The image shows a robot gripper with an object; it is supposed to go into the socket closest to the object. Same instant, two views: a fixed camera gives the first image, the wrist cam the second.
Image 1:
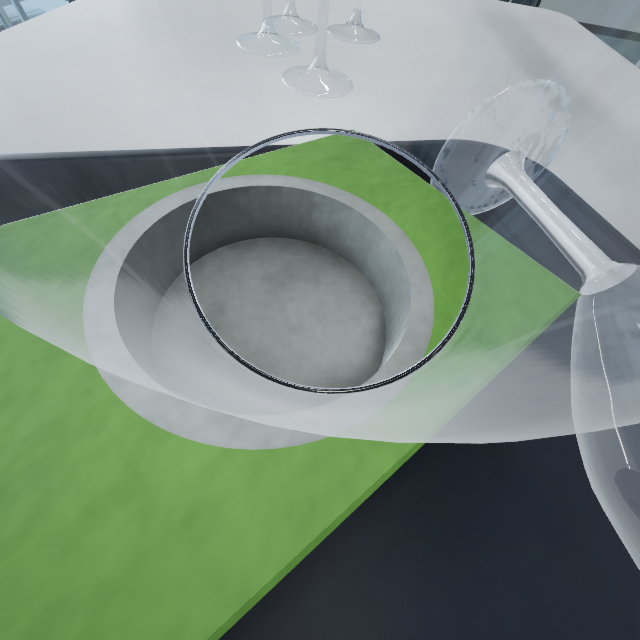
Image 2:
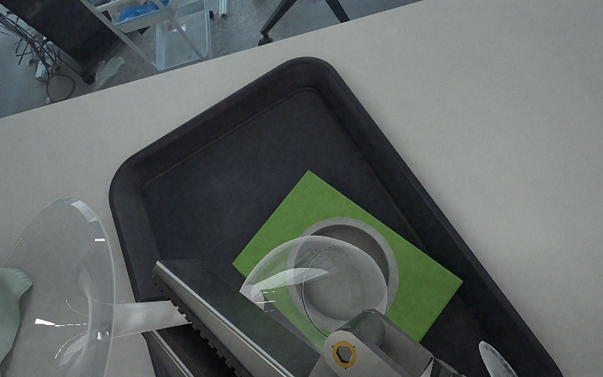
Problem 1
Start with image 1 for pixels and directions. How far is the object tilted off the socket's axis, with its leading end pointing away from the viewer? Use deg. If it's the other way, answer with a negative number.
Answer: +18
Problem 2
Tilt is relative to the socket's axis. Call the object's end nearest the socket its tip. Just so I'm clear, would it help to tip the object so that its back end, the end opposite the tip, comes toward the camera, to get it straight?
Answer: No
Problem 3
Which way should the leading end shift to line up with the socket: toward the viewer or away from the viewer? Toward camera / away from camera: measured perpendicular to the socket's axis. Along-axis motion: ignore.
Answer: Away
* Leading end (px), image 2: (341, 291)
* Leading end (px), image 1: (331, 247)
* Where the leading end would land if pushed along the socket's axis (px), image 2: (343, 291)
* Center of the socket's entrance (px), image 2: (339, 271)
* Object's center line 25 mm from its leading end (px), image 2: (327, 293)
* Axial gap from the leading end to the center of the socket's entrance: 11.9 mm
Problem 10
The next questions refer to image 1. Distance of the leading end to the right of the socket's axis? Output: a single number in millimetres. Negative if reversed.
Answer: +15.3
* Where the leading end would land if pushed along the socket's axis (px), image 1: (326, 278)
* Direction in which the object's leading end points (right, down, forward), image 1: [-0.05, 0.25, 0.97]
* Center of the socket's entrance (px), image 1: (272, 270)
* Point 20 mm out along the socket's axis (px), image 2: (337, 270)
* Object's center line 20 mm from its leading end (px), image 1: (341, 192)
